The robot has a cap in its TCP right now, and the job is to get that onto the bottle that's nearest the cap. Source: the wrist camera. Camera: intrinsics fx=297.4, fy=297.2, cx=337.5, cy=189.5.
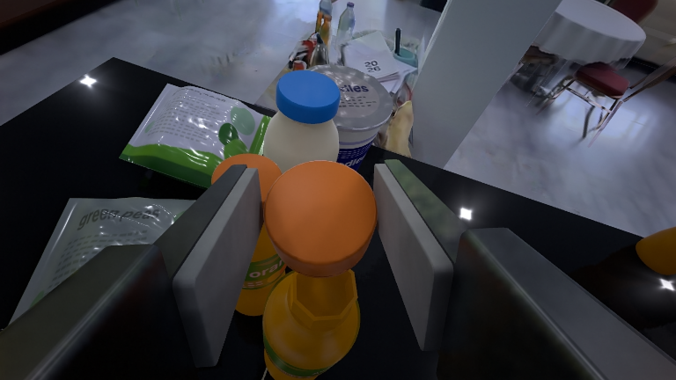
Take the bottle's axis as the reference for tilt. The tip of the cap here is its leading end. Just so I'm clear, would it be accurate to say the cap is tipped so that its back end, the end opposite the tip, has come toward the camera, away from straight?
Yes
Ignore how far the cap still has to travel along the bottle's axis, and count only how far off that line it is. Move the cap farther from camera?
No
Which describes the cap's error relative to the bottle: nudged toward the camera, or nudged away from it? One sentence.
It's nudged away from the camera.
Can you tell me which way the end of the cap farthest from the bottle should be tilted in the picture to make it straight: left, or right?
Right
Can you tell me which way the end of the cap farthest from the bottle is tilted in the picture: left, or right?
Left
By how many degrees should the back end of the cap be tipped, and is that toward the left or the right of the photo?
5°, toward the right.
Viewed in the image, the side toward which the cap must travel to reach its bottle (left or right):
Right
